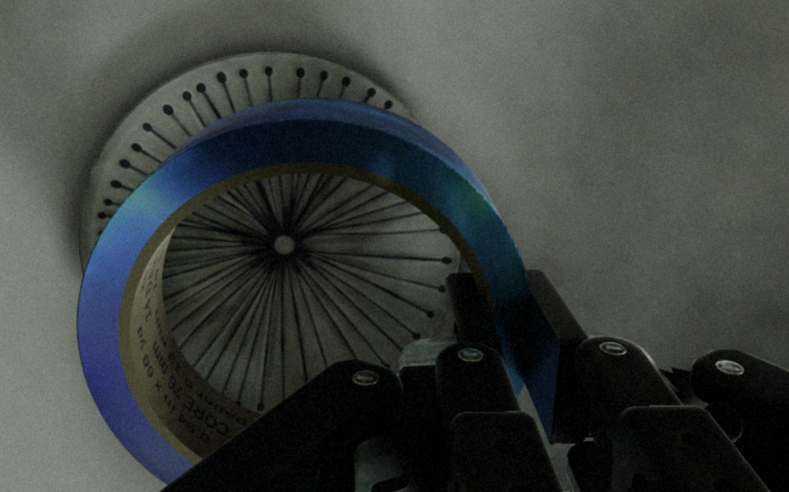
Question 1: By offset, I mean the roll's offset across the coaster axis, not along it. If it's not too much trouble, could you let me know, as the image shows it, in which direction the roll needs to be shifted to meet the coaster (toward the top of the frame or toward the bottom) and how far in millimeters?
Toward the top of the frame, 8 mm
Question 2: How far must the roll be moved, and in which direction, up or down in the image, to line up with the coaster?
8 mm up
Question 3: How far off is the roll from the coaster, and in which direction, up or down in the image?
8 mm down
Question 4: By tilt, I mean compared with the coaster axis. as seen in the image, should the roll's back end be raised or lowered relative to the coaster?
it should be raised.
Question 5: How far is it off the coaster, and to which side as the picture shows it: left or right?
12 mm to the right
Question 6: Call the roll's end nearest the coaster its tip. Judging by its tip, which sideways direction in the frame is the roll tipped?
Right
